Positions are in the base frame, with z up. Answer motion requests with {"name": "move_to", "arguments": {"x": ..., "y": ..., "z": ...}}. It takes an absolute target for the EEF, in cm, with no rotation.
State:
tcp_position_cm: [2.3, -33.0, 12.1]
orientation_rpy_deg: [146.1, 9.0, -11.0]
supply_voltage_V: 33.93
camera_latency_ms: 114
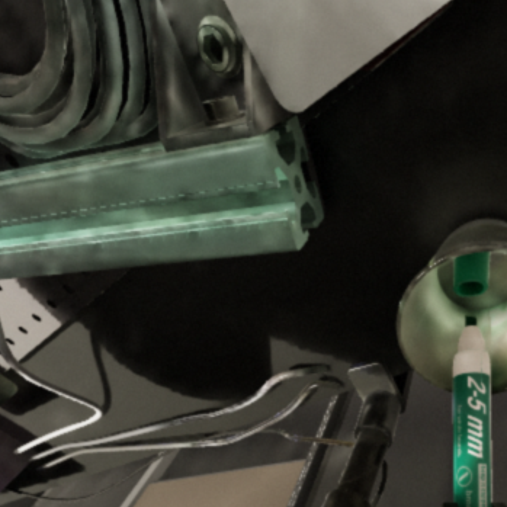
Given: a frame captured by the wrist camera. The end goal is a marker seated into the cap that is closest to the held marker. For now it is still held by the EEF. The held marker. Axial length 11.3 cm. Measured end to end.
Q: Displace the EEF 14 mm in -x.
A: {"name": "move_to", "arguments": {"x": 0.9, "y": -33.0, "z": 12.1}}
